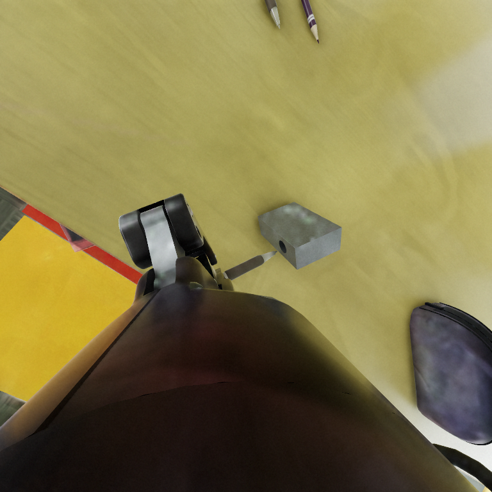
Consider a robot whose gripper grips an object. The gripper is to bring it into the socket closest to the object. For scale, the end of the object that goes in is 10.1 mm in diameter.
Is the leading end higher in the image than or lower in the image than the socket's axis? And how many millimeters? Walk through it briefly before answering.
Leading end at [277, 251], socket at [282, 246]
Gap along the axis ≈ 4.7 mm
Pushed straight in, it lands at [281, 249]
Its miss has a component of 1.8 px toward the bottom of the picture
Scale that way ≈ 1.02 px/mm
Offset = 1.8 / 1.02 = 1.8 mm
=> 1.8 mm lower
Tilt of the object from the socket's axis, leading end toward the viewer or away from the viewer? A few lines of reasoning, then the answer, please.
If it were straight, the object would be seen about 71° from end-on
It's seen about 62° from end-on
Its tail end leans 71 - 62 = 9° toward the viewer, so its leading end points away from the viewer
=> Away
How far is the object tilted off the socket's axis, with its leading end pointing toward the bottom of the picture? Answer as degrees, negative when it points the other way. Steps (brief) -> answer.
Leading end at [277, 251]
50 mm back along its center line: [233, 273]
If it were straight, that would be at [230, 271]
The difference has a component of 2.3 px toward the bottom of the picture
At about 1.08 px/mm, that's 2.3 / 1.08 = 2.1 mm
Its tail end leans asin(2.1 / 50) = 2° that way, so its leading end points toward the top of the picture
=> -2
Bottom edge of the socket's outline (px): [285, 253]
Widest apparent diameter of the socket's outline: 14 px
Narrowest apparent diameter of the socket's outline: 5 px
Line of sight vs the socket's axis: 69°
